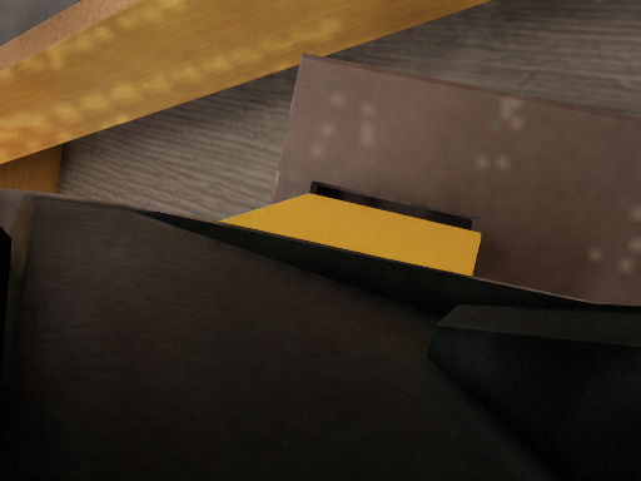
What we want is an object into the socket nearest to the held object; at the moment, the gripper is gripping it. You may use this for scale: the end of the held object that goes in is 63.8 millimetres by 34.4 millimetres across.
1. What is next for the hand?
Tilt the object's back end 12 degrees right and 7 degrees up in the image, pivoting on its leading end. Then guide it straight in.
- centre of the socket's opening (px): [366, 351]
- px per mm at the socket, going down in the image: 4.6
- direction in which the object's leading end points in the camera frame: [0.27, -0.15, 0.95]
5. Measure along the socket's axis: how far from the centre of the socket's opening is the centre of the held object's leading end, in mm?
Unclear from nearly end-on: probably 0 to 14 mm. A look from the side would help.
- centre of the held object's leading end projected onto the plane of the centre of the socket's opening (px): [363, 354]
